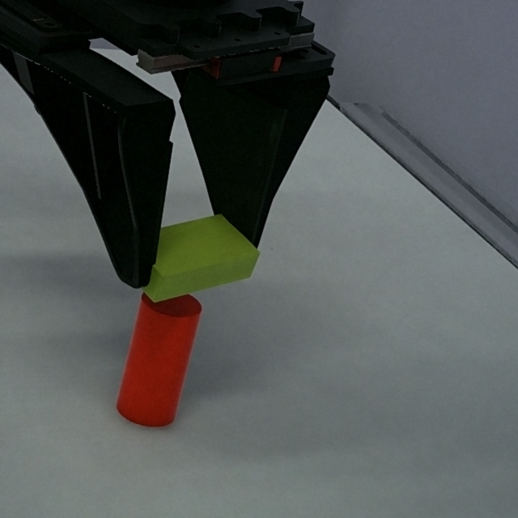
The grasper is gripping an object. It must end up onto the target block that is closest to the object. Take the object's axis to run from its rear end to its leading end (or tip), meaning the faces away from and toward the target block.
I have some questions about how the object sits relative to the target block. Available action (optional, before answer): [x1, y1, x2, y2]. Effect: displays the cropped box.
[90, 190, 330, 430]
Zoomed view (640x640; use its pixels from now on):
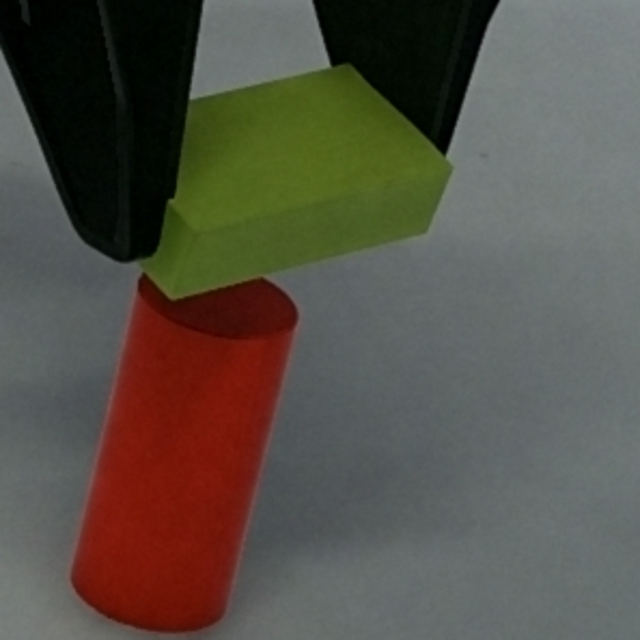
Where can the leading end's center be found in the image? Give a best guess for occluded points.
(250, 212)
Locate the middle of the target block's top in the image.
(218, 297)
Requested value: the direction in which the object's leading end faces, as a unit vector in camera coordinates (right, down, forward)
[-0.32, 0.77, 0.56]
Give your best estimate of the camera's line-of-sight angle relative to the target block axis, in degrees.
64.5°
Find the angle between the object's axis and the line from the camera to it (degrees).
55.0°
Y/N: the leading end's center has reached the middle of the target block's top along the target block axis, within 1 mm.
no
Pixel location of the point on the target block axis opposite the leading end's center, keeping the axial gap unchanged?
(240, 205)
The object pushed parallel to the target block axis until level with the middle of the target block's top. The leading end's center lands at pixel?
(227, 305)
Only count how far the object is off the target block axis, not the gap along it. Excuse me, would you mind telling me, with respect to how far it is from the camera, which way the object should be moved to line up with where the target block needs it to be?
Farther from the camera
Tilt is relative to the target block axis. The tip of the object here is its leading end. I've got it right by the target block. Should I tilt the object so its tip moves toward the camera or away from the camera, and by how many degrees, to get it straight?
Tip toward the camera, 10.7°
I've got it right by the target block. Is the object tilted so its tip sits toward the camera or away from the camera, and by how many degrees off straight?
Tip away from the camera, 10.7°
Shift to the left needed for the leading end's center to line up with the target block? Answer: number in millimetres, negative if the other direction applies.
+1.6
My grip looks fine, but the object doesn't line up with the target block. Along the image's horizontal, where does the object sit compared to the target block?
To the right of it.
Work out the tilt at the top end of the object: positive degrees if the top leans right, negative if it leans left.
+6.3°
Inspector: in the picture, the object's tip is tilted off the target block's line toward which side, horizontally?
Left
